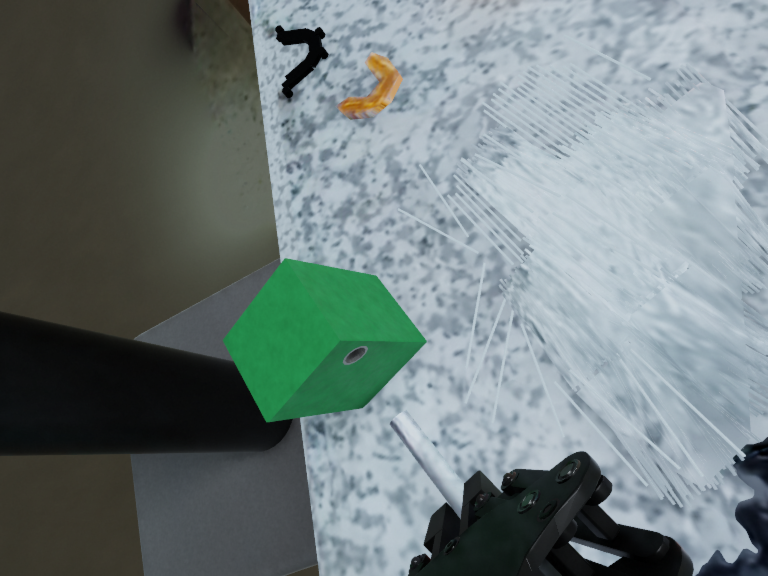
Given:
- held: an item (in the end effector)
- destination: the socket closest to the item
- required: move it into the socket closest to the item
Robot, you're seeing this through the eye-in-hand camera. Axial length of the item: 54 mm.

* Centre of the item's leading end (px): (398, 417)
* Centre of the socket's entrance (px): (355, 355)
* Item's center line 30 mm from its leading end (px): (453, 490)
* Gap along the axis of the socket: 30.8 mm
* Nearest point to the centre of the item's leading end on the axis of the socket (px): (399, 421)
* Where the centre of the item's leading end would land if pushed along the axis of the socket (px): (353, 351)
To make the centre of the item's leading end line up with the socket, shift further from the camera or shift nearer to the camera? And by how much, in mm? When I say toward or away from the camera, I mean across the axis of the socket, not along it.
Further, 4.5 mm
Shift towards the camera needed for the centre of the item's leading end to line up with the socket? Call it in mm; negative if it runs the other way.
-4.5
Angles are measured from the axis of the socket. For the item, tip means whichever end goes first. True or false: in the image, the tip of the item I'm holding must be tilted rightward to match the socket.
True
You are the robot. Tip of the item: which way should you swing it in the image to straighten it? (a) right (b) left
a
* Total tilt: 4°
